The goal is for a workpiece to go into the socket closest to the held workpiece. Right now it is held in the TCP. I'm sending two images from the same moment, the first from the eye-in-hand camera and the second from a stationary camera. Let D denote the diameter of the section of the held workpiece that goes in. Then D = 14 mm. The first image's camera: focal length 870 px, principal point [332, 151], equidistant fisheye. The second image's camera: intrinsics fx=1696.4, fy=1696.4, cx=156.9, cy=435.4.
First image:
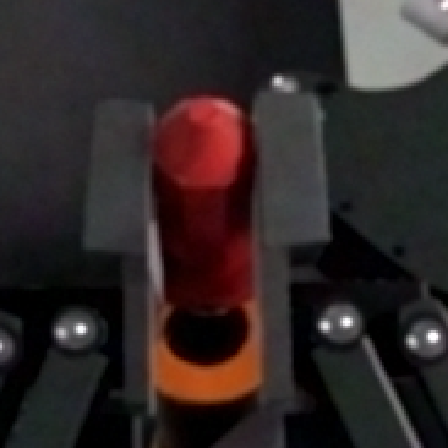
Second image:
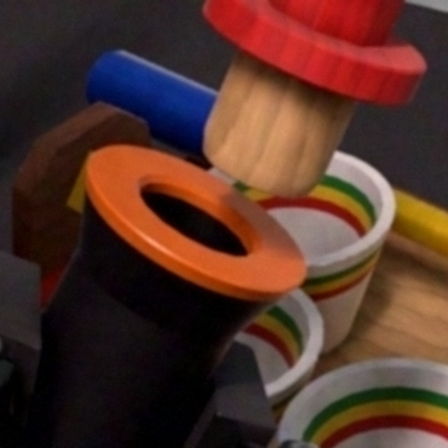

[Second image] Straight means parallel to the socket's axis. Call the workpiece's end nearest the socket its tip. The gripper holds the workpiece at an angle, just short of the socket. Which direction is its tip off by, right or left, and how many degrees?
Right, 6.2 degrees
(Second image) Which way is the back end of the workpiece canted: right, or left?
It's canted left.
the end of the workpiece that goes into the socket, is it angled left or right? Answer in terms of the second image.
right
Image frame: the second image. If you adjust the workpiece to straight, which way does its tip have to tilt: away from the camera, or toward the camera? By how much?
Away from the camera, 2.3 degrees
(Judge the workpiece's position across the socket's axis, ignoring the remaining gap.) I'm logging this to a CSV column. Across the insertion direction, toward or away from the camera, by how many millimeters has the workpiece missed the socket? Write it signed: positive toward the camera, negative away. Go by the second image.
2.2
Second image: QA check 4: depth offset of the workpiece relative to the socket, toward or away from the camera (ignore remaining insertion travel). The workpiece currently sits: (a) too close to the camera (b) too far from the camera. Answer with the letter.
a
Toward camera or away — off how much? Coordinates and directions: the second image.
2.2 mm toward the camera.
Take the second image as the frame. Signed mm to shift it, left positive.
3.1 mm
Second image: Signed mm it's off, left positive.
-3.1 mm
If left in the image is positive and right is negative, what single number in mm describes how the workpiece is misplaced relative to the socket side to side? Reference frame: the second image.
-3.1 mm
